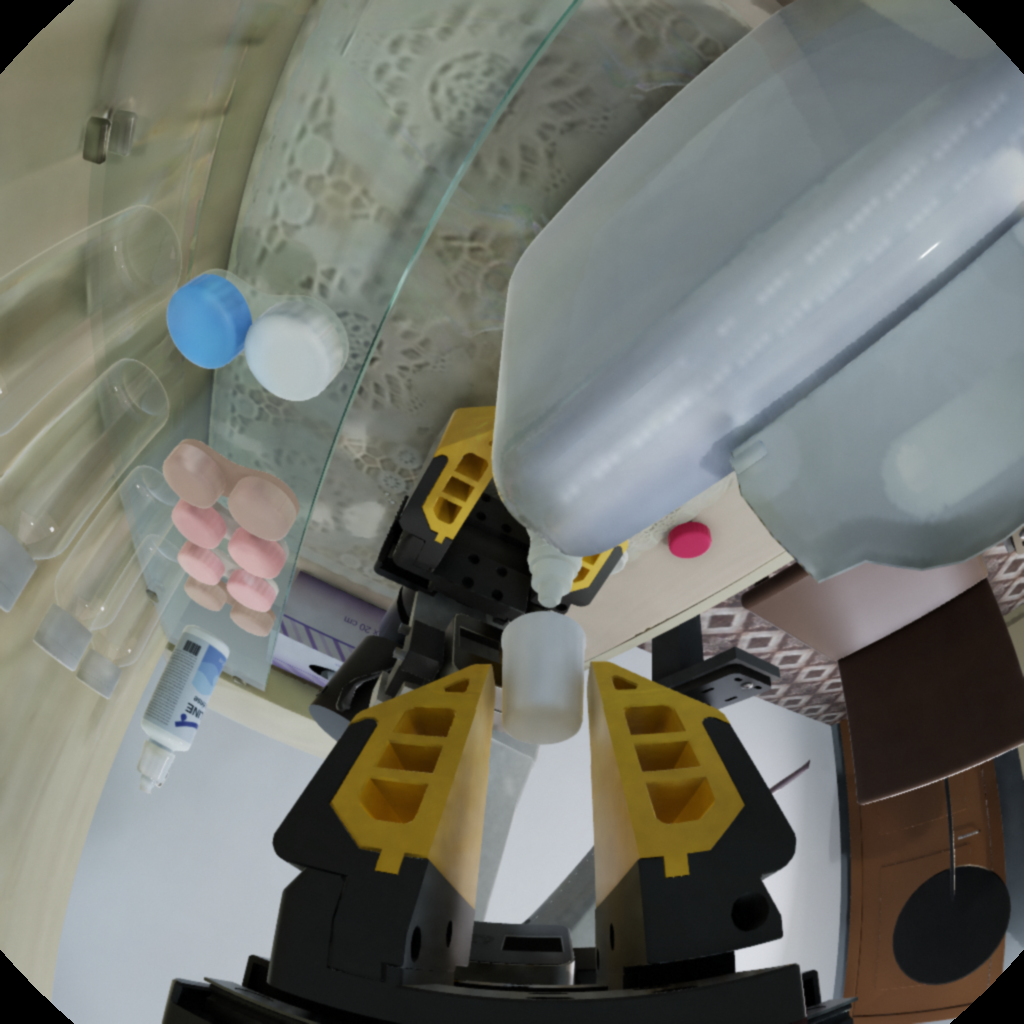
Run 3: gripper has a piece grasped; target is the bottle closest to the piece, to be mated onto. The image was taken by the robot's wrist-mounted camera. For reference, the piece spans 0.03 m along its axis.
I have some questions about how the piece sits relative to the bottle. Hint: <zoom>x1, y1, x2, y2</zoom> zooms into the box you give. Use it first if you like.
<zoom>460, 560, 640, 740</zoom>
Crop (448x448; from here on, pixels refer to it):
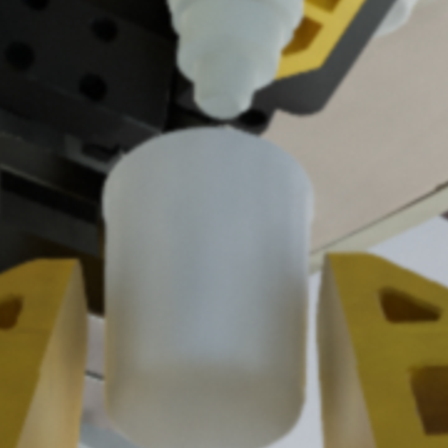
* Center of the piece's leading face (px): (208, 200)
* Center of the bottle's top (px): (221, 108)
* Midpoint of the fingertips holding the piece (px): (206, 296)
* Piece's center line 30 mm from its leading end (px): (204, 414)
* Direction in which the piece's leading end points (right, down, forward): [0.06, -0.52, 0.85]
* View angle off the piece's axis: 47°
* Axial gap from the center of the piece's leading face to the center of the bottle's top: 12.7 mm
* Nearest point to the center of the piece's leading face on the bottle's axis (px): (209, 198)
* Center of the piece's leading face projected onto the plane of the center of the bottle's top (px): (220, 110)
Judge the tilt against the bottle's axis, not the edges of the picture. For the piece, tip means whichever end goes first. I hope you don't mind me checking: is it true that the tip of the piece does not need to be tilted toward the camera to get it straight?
No
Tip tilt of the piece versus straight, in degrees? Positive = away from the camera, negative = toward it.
+16°
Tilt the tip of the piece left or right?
Right
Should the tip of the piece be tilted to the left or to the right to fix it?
The tip should be tilted to the right.
